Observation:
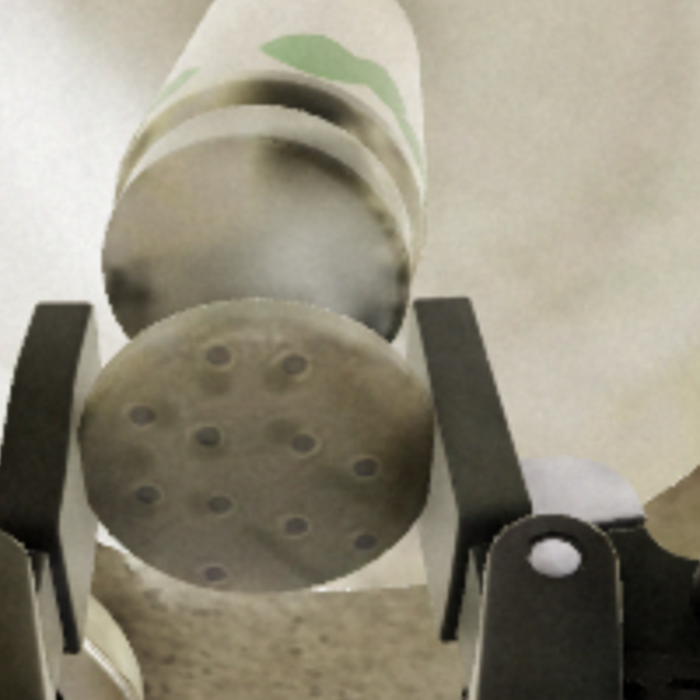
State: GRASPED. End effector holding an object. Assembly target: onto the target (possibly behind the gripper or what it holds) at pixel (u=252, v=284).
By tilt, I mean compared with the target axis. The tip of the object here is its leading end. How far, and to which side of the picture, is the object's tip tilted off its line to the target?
7° to the left

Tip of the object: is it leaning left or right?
Left.

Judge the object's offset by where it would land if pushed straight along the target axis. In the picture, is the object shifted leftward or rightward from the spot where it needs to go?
It's shifted rightward.

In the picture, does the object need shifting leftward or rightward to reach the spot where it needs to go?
It needs shifting leftward.

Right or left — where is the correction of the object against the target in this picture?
Left

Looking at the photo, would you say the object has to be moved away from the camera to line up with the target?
No
